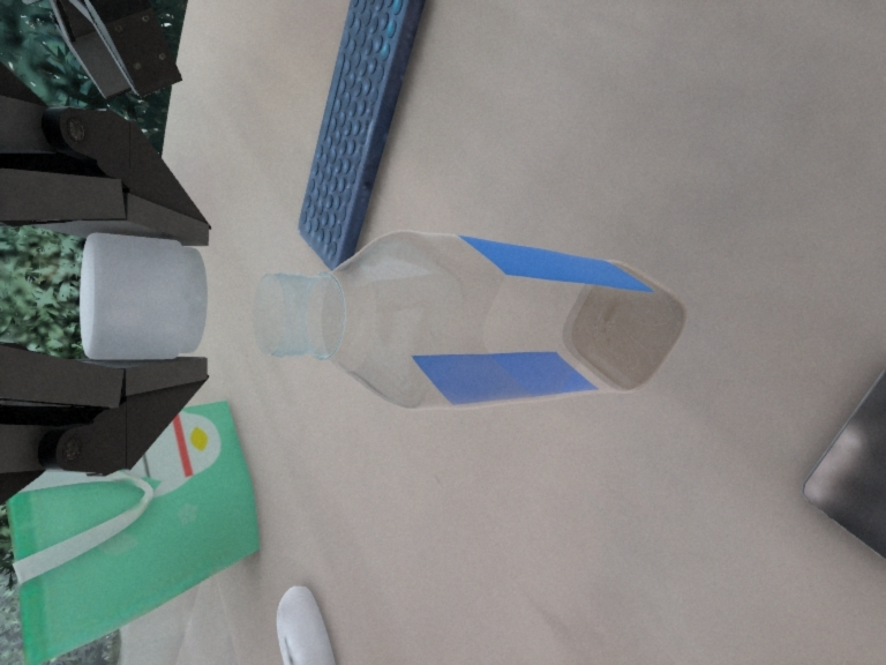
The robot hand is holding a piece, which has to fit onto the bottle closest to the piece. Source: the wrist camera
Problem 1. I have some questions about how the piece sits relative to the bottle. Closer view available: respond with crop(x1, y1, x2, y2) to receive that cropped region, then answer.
crop(10, 160, 380, 530)
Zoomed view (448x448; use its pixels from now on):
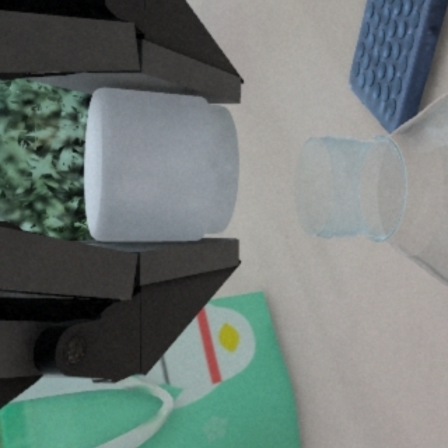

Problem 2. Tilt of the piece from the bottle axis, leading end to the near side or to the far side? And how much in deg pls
0°

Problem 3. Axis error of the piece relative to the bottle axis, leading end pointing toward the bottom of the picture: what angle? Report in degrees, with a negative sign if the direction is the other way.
0

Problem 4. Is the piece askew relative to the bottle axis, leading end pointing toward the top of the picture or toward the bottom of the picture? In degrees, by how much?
0°

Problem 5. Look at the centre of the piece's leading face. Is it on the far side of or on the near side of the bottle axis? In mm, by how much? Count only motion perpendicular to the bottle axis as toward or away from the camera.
near side, 2.0 mm

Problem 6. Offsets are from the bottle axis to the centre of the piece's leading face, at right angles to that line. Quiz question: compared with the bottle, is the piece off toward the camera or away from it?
Toward it

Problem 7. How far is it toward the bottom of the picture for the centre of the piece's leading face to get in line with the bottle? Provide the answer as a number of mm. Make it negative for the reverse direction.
3.3

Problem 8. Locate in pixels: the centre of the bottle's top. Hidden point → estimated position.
(320, 186)

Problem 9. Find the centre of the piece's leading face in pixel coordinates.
(220, 169)

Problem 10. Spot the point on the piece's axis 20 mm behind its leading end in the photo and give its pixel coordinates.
(118, 165)

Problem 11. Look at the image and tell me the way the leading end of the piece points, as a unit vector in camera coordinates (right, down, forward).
[0.77, 0.01, 0.64]

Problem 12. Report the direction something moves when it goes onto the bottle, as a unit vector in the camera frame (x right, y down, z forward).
[0.77, 0.00, 0.64]

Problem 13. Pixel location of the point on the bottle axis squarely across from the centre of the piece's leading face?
(217, 184)

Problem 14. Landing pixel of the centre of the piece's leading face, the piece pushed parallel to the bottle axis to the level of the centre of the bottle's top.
(323, 174)
